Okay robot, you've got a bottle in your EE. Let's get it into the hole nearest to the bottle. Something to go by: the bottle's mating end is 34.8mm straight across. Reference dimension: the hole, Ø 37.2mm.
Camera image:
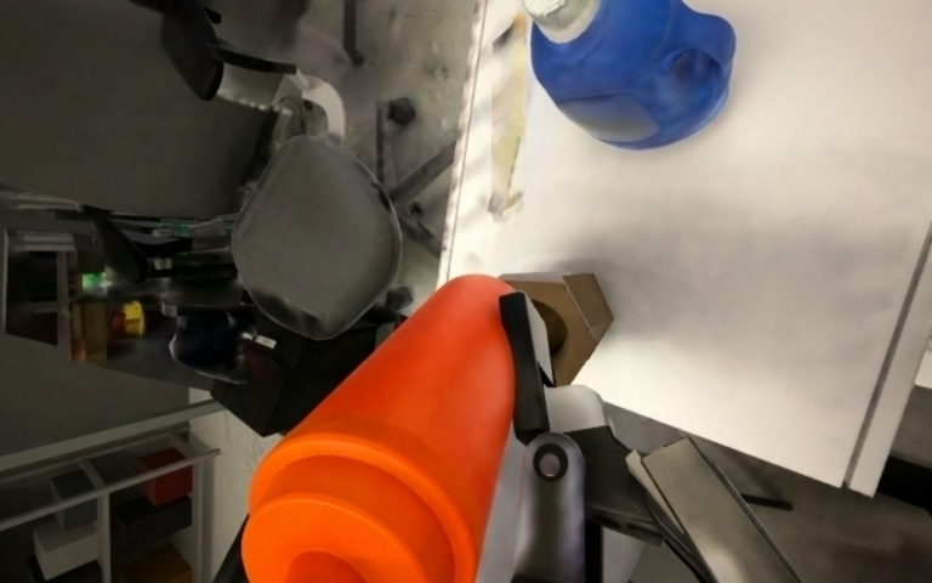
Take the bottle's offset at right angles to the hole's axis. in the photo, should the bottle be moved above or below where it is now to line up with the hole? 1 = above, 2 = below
2
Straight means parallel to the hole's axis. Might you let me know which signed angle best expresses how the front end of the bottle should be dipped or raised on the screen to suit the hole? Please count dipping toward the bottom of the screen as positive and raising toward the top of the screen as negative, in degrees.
+10°
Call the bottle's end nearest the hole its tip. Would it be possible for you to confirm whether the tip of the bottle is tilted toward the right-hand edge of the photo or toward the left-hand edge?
It is tilted toward the right-hand edge.
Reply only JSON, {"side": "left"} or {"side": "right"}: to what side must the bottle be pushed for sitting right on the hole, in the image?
{"side": "right"}
